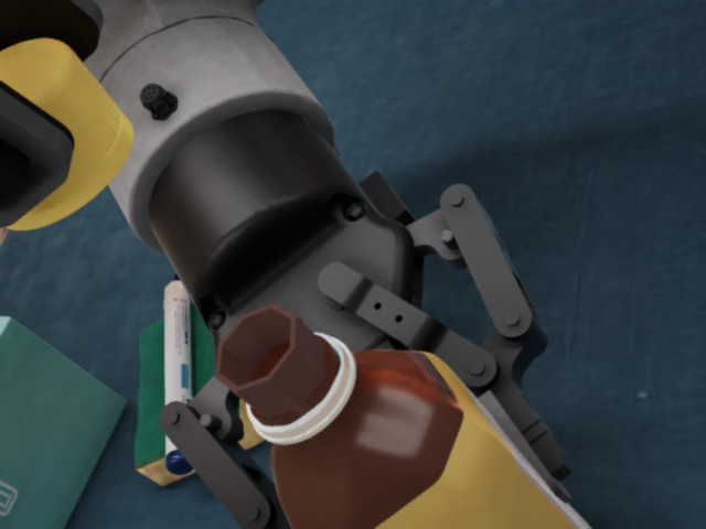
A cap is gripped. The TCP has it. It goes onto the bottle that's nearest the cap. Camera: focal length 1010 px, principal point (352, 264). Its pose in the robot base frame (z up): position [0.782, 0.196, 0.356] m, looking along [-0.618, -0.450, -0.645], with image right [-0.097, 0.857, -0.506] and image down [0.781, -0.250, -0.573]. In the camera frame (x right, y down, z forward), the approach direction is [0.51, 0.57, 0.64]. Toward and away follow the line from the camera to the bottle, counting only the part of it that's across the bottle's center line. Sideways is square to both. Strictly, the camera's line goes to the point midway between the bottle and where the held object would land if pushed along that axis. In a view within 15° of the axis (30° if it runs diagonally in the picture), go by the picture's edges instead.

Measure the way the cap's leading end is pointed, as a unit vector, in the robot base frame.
[0.02, -0.12, -0.99]

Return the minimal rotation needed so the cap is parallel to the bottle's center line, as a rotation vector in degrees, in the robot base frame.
[7, 1, 0]

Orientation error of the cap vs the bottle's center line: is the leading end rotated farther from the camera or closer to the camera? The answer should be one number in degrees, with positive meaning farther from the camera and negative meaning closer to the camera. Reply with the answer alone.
4

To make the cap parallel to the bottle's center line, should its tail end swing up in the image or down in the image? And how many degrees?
Down, 5 degrees

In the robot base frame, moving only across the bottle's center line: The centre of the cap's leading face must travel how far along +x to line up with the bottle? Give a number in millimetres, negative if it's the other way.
-9

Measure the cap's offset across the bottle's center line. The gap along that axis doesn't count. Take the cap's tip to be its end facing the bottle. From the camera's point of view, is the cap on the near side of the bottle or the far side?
The near side.

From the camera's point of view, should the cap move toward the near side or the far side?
Toward the far side.

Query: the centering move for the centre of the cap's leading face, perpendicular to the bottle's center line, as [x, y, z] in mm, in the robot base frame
[-8.7, -9.2, 0.0]

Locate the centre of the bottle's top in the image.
(254, 346)

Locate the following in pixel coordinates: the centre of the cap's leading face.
(64, 170)

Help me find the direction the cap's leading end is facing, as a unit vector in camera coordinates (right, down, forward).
[0.40, 0.61, 0.68]

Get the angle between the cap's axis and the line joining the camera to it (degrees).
61 degrees

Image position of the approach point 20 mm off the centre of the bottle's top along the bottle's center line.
(203, 299)

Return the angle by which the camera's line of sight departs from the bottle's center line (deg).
50 degrees

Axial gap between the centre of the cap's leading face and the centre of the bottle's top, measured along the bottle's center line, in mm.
72 mm

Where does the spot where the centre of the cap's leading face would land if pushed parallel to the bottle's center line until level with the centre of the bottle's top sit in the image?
(281, 369)
